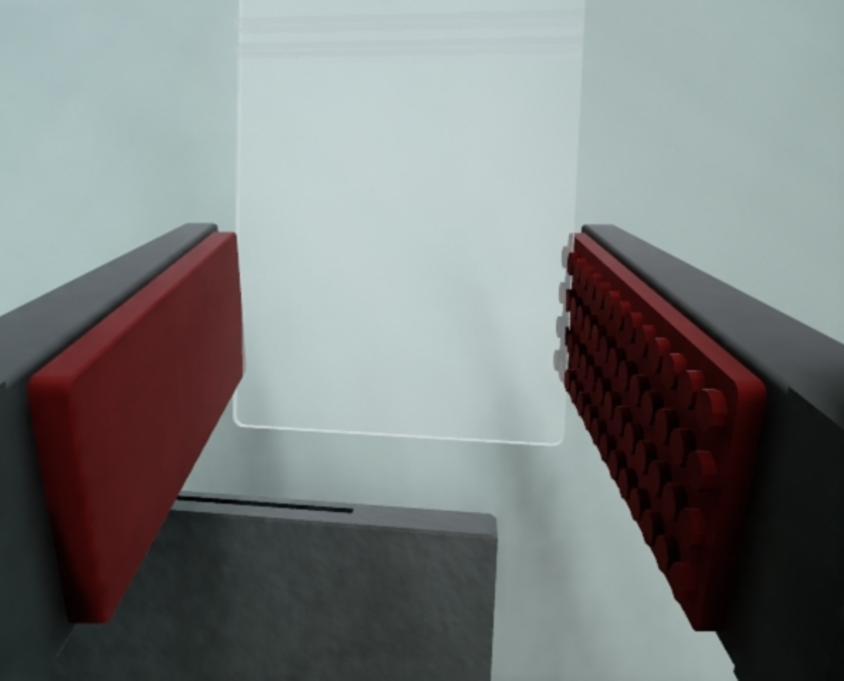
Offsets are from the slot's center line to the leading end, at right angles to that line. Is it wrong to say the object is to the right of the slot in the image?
No
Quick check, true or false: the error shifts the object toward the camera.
True
